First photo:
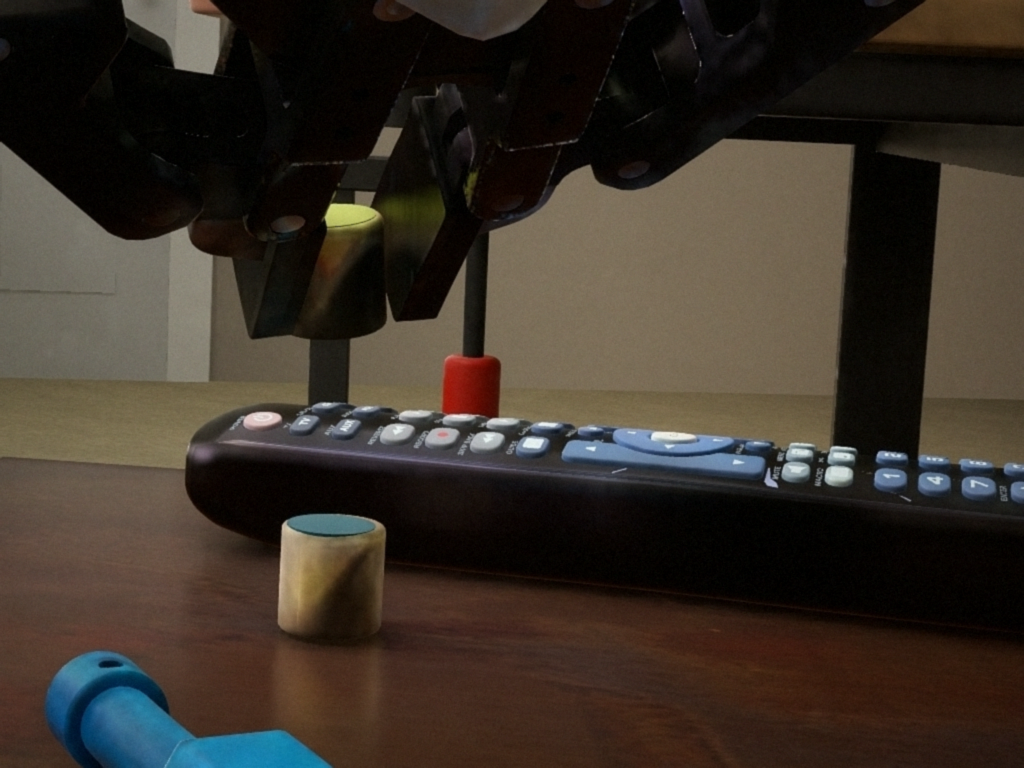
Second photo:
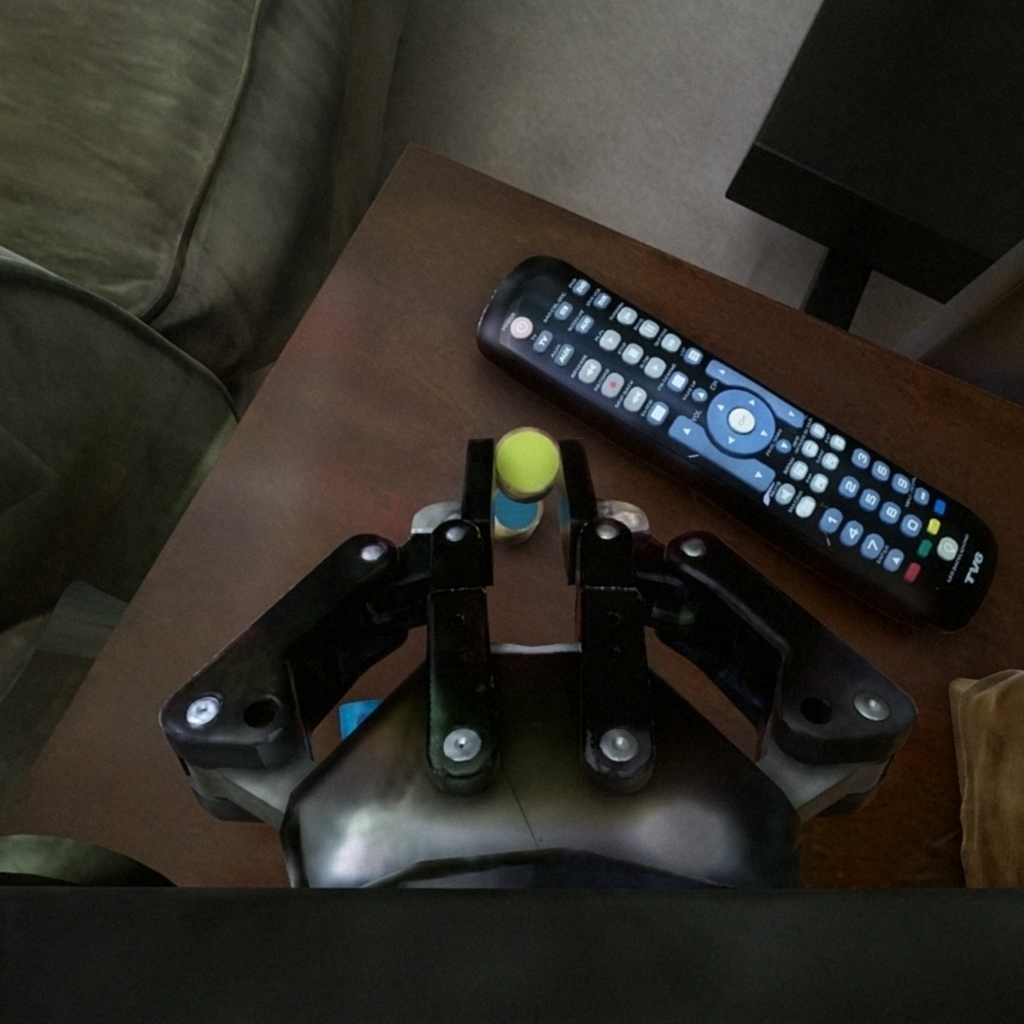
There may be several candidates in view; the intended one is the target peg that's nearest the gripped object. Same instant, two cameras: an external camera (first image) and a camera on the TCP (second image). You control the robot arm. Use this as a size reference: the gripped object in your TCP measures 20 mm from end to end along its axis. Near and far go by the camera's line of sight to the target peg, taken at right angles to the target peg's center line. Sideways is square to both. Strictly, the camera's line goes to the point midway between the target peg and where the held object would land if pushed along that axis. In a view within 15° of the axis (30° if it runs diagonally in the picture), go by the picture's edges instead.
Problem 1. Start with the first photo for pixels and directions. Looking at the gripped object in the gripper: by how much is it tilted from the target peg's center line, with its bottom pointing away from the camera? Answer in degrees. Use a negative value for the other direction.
11
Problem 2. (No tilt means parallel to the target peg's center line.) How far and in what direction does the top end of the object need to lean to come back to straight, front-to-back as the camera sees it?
11° away from the camera
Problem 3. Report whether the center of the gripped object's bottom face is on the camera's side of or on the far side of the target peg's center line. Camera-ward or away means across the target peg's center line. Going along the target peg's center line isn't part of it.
camera's side
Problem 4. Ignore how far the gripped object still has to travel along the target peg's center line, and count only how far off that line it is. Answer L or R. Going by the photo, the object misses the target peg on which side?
L
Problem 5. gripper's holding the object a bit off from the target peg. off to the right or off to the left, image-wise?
to the left
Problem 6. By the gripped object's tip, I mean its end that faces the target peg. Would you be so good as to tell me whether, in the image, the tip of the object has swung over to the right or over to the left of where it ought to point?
It has swung 5° over to the right.
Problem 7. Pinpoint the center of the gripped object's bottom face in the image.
(333, 325)
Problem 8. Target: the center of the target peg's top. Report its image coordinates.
(334, 522)
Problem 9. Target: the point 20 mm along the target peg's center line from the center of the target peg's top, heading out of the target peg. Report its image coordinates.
(339, 409)
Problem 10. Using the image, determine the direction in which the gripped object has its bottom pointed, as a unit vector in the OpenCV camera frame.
[0.01, 0.94, 0.33]
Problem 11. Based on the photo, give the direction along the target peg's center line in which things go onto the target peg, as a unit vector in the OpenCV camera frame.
[-0.06, 0.99, 0.13]
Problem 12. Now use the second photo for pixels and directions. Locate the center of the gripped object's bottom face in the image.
(526, 473)
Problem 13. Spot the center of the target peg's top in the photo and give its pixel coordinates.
(517, 504)
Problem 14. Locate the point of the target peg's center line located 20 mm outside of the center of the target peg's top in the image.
(526, 484)
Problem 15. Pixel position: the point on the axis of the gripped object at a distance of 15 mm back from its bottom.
(527, 462)
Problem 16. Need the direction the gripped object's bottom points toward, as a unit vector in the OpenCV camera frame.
[0.00, 0.15, 0.99]
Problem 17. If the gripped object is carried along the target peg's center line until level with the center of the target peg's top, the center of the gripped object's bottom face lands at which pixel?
(510, 510)
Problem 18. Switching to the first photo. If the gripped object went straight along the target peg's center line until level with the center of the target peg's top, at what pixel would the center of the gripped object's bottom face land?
(323, 525)
